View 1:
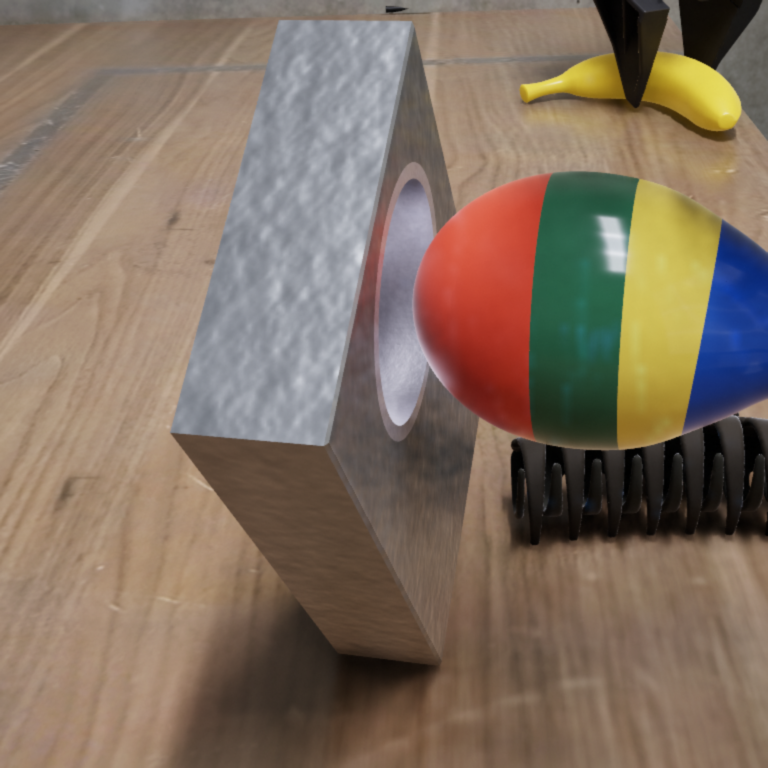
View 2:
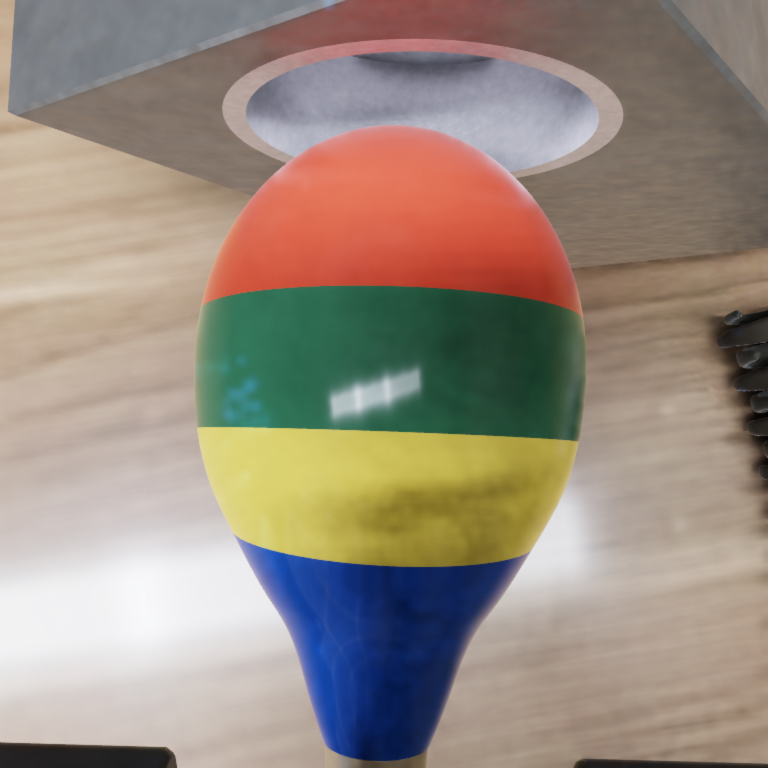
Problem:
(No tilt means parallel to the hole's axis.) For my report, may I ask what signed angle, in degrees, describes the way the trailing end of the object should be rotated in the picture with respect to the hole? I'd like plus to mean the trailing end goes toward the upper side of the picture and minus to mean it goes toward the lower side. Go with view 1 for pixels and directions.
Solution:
+3°
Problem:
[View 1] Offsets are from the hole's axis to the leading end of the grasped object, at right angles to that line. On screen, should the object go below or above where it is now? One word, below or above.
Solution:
below
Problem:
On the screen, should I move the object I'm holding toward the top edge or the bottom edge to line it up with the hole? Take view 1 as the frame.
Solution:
bottom
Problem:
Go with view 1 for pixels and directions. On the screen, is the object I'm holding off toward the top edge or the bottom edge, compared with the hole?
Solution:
top
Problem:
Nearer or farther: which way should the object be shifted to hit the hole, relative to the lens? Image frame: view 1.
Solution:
Farther
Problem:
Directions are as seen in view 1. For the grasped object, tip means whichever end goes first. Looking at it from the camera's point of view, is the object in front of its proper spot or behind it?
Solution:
front
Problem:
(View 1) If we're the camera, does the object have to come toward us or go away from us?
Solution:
away from us
